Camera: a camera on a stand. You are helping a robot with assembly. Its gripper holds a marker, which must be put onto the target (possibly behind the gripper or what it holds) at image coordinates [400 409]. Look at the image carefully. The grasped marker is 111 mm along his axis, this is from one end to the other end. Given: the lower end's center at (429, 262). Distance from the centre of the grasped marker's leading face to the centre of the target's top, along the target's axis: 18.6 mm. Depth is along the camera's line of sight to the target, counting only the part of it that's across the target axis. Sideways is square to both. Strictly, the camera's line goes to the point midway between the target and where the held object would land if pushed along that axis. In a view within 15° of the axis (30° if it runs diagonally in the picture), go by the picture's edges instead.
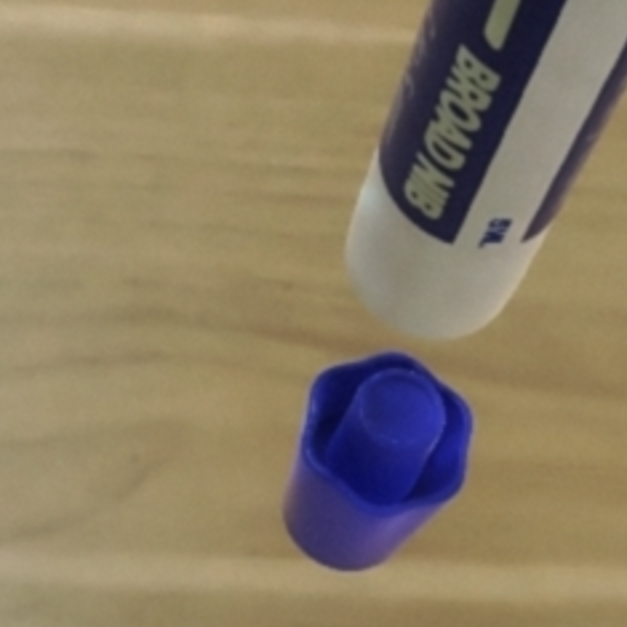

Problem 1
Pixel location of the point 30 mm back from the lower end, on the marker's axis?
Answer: (511, 80)

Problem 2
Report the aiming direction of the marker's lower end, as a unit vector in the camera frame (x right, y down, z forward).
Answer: [-0.14, 0.29, 0.95]

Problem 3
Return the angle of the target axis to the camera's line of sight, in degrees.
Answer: 29°

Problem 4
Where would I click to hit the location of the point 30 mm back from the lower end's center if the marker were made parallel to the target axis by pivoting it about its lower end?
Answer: (518, 83)

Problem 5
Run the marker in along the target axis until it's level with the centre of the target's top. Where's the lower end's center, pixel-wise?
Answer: (386, 349)

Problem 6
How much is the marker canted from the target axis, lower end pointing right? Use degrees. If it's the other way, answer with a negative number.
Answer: 1

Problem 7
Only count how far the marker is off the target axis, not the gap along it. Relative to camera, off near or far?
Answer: Far

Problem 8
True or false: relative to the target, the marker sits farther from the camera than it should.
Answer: True
